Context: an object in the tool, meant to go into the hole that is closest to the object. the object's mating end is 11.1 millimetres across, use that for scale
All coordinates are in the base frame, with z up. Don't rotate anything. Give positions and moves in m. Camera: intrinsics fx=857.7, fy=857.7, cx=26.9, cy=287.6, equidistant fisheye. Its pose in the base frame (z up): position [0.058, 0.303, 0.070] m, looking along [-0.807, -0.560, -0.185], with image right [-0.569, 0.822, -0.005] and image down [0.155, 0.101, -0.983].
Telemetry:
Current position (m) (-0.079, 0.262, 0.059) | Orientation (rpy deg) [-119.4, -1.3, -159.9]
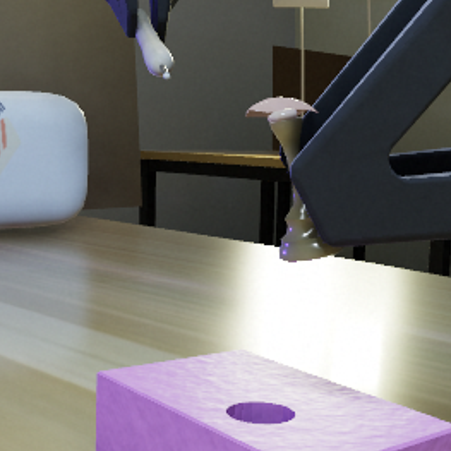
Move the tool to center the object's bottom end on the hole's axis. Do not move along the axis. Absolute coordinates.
(-0.072, 0.257, 0.059)
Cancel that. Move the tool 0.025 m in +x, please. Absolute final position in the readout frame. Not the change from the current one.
(-0.054, 0.262, 0.059)
